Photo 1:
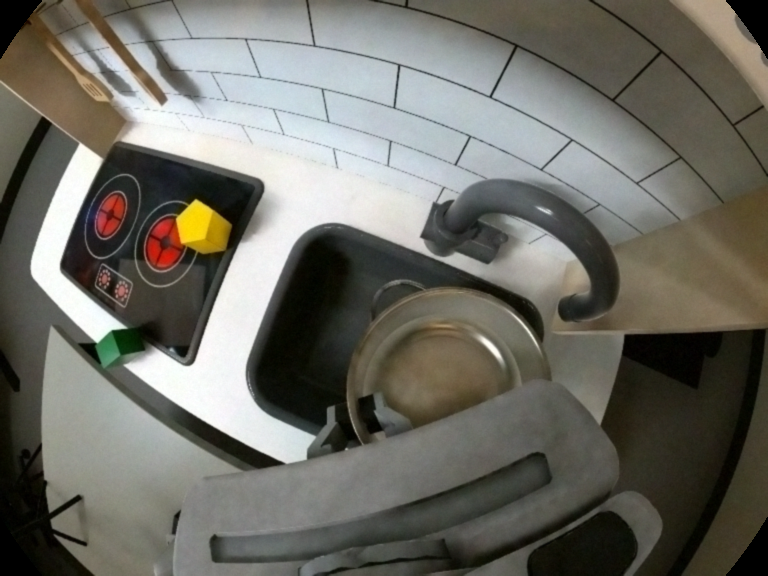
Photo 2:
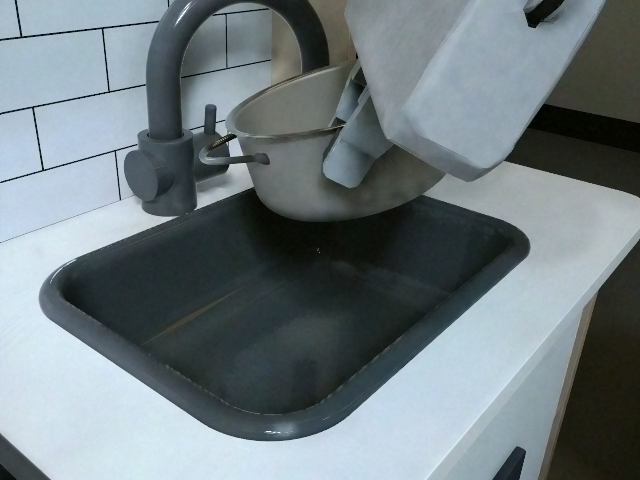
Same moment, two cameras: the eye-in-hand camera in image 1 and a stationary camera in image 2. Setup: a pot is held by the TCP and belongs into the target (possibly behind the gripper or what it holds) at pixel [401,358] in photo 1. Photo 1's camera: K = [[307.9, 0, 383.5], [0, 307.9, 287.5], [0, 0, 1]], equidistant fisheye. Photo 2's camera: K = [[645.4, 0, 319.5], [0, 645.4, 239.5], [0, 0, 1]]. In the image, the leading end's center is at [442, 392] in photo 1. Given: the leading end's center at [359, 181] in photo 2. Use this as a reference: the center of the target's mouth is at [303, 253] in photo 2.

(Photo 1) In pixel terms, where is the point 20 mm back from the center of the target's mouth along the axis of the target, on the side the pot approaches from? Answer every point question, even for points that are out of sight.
[403, 360]

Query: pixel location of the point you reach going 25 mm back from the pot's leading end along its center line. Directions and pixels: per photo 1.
[447, 390]

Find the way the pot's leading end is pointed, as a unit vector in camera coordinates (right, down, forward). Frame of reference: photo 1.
[0.05, 0.39, 0.92]

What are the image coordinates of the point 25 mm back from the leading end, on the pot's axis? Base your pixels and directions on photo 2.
[349, 139]

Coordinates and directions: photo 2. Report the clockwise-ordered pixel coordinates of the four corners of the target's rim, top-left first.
[30, 278], [315, 163], [528, 232], [278, 439]

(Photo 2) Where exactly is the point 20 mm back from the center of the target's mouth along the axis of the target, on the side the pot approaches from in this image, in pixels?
[304, 220]

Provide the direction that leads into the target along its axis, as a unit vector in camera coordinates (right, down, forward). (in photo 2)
[-0.04, 0.89, 0.46]

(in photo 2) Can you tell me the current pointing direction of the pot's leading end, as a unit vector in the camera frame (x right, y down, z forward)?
[0.25, 0.86, 0.45]

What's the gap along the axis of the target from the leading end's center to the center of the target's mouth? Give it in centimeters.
3.63 cm

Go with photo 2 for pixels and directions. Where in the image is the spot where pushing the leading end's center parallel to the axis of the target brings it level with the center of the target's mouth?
[355, 239]

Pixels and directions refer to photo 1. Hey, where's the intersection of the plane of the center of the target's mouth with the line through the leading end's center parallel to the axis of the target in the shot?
[433, 384]

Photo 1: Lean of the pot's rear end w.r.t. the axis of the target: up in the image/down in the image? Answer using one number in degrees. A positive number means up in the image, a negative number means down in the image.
16

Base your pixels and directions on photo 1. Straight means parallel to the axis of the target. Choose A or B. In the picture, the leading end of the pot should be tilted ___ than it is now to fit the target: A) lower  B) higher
B

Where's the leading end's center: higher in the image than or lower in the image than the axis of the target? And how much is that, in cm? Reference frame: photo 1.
2.27 cm lower

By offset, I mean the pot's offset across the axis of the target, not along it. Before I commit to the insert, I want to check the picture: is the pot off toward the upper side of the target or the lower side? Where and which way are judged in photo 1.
It's off toward the lower side in the picture.

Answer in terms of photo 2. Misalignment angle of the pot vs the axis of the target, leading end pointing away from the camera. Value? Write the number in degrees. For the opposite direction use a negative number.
1

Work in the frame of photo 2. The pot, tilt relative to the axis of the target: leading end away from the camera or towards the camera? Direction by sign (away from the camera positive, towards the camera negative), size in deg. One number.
1
